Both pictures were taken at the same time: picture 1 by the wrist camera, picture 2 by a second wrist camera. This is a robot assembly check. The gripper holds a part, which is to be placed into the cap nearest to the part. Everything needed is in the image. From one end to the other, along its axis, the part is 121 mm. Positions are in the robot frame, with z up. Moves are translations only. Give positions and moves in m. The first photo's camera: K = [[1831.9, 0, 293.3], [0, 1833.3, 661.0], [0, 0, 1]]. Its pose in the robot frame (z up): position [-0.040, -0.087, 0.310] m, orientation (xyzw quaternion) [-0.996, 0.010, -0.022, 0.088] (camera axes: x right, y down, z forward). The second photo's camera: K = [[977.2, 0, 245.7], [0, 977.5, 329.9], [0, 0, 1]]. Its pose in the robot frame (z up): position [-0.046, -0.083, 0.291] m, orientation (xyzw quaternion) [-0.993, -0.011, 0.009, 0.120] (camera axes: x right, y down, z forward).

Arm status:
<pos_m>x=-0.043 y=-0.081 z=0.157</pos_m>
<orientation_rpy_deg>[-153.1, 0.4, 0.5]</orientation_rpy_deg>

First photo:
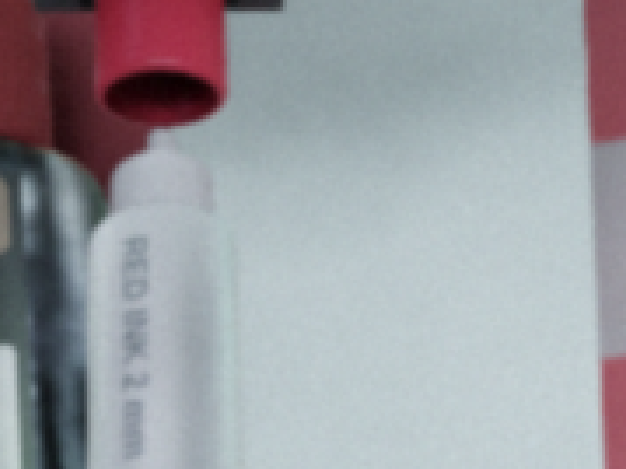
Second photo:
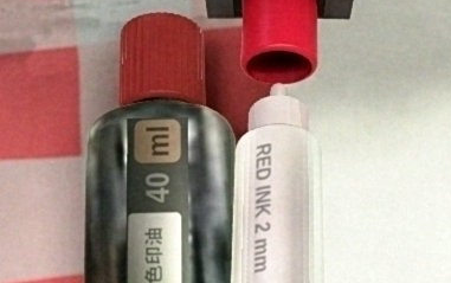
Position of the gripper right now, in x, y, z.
x=-0.043 y=-0.081 z=0.157
